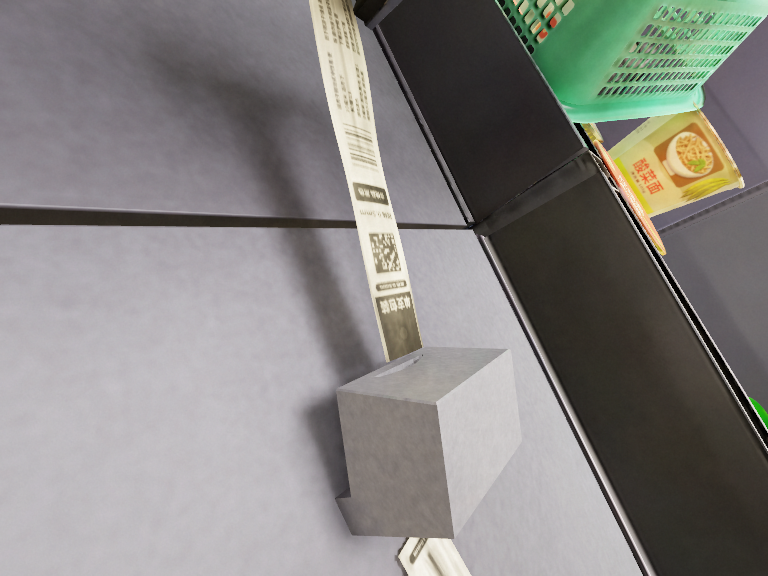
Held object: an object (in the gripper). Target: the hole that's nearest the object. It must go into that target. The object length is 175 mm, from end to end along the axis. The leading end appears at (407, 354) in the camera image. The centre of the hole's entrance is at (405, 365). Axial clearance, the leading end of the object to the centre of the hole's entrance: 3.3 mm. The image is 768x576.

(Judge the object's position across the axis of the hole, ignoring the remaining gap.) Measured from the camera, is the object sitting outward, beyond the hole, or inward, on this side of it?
Outward
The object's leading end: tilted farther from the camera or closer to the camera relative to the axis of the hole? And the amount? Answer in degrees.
closer, 5 deg
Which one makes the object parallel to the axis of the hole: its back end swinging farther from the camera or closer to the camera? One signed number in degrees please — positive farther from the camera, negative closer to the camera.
-5
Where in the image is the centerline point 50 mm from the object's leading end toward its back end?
(382, 233)
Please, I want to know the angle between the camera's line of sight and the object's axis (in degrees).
81 deg
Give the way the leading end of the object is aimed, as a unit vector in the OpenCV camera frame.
[0.20, 0.98, -0.04]
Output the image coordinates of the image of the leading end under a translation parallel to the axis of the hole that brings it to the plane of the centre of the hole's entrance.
(408, 362)
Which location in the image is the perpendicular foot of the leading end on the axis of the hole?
(404, 356)
